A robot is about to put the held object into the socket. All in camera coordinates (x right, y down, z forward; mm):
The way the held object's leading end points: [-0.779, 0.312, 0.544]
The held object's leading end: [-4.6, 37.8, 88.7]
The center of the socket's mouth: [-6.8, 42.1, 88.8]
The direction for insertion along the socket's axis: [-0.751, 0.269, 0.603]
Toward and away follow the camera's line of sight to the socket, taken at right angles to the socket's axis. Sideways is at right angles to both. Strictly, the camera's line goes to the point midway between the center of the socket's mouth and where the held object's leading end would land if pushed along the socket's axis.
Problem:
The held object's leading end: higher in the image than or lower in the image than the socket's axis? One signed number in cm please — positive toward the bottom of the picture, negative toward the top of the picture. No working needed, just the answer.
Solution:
-0.38

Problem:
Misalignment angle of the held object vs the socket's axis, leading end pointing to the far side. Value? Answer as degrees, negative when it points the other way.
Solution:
-3

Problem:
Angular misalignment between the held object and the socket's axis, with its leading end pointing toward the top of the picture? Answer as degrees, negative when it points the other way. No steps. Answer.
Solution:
-4
